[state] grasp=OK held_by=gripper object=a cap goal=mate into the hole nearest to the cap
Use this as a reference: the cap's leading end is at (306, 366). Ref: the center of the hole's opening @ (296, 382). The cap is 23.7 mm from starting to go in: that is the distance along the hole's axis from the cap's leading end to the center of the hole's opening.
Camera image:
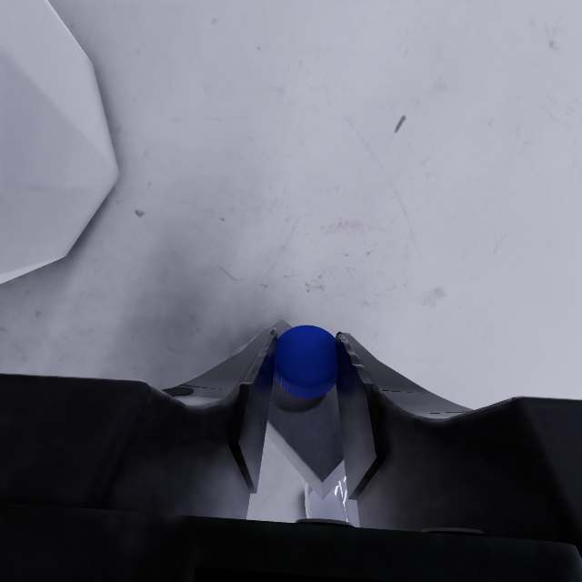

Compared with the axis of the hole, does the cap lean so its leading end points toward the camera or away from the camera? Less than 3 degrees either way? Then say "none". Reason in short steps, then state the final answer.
If it were straight, the cap would be seen about 35° from end-on
It's seen about 27° from end-on
Its tail end leans 35 - 27 = 8° toward the camera, so its leading end points away from the camera
So: away

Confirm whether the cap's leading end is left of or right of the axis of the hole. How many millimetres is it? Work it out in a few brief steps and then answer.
Leading end at (306, 366), hole at (296, 382)
Gap along the axis ≈ 23.7 mm
Pushed straight in, it lands at (308, 393)
Its miss has a component of 10.9 px right
Scale that way ≈ 1.93 px/mm
Offset = 10.9 / 1.93 = 5.6 mm
So: 5.6 mm right

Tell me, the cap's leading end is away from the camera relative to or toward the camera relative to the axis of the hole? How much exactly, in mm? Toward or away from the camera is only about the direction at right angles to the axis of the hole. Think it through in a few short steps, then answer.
Leading end at (306, 366), hole at (296, 382)
Gap along the axis ≈ 23.7 mm
Pushed straight in, it lands at (308, 393)
Its miss has a component of 12.2 px toward the camera
Scale that way ≈ 1.72 px/mm
Offset = 12.2 / 1.72 = 7.1 mm
So: 7.1 mm toward

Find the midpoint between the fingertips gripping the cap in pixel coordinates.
(307, 326)

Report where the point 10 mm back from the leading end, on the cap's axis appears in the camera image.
(307, 355)

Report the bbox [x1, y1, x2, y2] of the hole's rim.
[265, 356, 328, 412]

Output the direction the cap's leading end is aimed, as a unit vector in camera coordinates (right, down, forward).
[0.00, 0.65, 0.76]

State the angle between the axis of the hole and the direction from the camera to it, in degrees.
33

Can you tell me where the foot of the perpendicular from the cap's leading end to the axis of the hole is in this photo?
(293, 354)
